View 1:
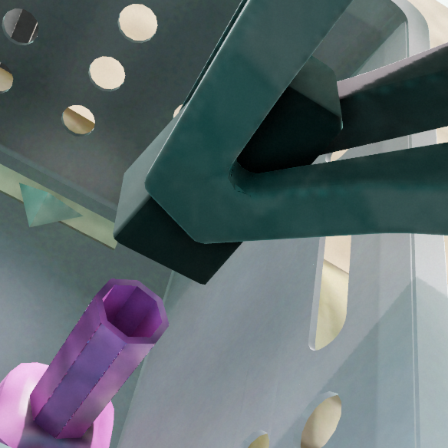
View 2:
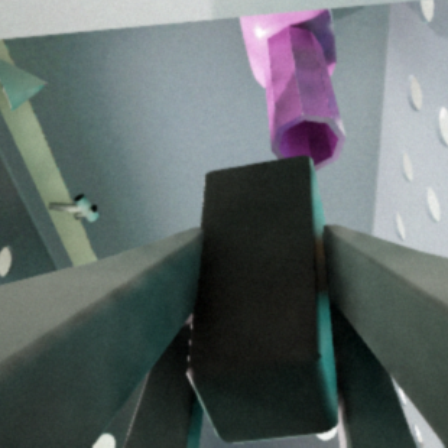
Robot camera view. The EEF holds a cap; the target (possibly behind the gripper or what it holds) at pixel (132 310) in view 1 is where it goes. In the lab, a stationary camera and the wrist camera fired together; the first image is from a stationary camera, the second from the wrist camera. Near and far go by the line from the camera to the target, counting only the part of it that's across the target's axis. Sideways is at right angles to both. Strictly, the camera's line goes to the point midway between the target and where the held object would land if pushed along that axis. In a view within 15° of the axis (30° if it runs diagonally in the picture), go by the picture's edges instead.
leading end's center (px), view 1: (164, 226)
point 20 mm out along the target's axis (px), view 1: (179, 245)
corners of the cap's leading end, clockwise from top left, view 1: (125, 168), (211, 214), (207, 287), (111, 239)
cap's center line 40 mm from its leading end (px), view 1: (302, 71)
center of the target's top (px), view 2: (308, 144)
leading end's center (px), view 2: (268, 206)
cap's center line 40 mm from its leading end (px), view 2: (265, 407)
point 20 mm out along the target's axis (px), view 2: (321, 215)
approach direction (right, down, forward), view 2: [-0.05, -0.64, 0.77]
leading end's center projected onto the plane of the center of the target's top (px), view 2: (264, 157)
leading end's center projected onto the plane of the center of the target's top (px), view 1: (133, 271)

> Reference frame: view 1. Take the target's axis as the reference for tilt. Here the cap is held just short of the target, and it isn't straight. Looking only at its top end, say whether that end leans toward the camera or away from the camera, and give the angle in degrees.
Away from the camera, 4.2°

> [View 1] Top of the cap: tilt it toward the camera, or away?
Toward

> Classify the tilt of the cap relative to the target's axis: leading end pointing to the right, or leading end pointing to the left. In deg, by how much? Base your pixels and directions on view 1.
left, 5.6°

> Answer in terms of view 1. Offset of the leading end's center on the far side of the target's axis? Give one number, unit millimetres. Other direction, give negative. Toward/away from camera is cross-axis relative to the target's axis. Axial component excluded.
+8.5

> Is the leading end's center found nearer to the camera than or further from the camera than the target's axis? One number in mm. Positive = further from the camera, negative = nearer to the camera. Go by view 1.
+8.5

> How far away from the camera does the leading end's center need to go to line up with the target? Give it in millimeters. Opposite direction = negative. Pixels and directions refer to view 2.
-1.9

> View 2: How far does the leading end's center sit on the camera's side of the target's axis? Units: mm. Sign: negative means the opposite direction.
-1.9
